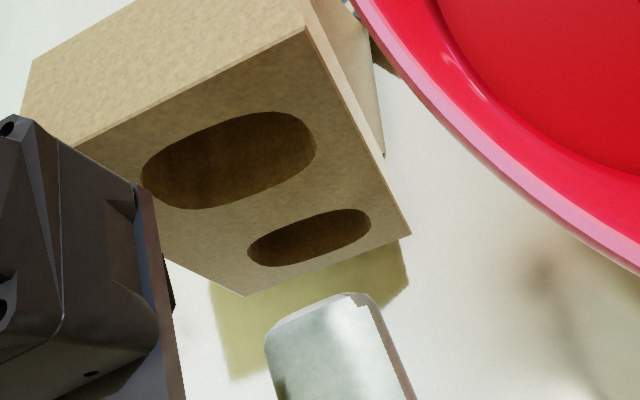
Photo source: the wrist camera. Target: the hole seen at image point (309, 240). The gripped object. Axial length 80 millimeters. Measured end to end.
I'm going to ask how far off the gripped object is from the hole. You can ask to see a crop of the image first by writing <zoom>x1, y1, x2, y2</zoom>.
<zoom>100, 50, 450, 400</zoom>
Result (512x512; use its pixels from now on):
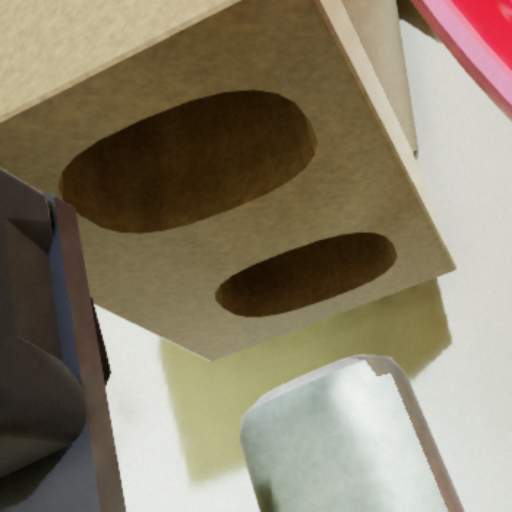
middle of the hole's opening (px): (306, 278)
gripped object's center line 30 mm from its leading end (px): (355, 495)
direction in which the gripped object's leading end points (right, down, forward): [-0.35, -0.84, 0.41]
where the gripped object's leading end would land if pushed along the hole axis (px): (299, 314)
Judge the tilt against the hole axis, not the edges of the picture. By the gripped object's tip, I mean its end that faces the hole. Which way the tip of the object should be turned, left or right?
It should be turned to the right.
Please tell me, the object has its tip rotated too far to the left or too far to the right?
Too far to the left.
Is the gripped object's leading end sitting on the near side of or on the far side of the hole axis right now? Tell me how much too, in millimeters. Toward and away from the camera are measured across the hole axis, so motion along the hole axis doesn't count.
far side, 20.2 mm
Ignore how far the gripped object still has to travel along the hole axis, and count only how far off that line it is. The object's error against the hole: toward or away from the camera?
Away
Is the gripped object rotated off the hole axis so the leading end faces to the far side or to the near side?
near side
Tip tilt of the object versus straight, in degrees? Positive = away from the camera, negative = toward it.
-8°
